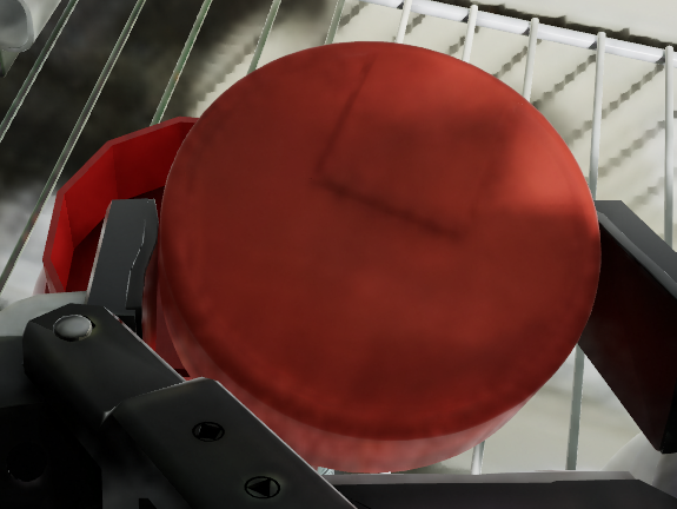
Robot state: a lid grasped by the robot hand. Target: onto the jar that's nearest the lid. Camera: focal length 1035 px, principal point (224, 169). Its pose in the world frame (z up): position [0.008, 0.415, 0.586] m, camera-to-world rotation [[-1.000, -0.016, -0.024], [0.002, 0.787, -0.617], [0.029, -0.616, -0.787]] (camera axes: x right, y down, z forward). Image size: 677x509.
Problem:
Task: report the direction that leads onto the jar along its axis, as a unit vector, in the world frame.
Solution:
[0.00, 0.00, -1.00]
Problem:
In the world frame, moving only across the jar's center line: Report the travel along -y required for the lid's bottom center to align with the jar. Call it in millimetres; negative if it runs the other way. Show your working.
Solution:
Move right ≈ -26.7 mm, along [-0.99, 0.14, 0.00]
Move to the far side ≈ 11.8 mm, along [-0.14, -0.99, 0.00]
y: -26.7 × 0.14 + 11.8 × -0.99 = -15.4 mm
So: 15.4
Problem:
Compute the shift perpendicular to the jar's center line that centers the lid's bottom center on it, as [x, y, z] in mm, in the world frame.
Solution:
[24.8, -15.4, 0.0]
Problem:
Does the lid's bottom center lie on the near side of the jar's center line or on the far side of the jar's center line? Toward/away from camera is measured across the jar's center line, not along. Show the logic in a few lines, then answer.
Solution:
Bottom at (359, 274), jar at (205, 234)
Gap along the axis ≈ 11.9 mm
Pushed straight on, it lands at (350, 311)
Its miss has a component of 57.0 px to the near side
Scale that way ≈ 4.83 px/mm
Offset = 57.0 / 4.83 = 11.8 mm
So: near side
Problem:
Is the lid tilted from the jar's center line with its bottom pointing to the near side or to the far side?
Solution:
far side
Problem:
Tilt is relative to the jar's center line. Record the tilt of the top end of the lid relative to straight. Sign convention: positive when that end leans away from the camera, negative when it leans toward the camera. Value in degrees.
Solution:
-11°
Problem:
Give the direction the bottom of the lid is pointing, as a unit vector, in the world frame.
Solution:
[-0.01, -0.19, -0.98]
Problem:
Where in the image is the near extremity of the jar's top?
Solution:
(179, 380)
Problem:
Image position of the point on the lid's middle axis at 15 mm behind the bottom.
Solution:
(372, 237)
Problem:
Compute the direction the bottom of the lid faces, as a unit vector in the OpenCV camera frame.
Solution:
[-0.01, 0.46, 0.89]
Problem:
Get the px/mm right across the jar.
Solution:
5.6
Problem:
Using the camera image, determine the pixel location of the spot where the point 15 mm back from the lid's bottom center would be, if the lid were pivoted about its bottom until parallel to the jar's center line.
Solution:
(372, 220)
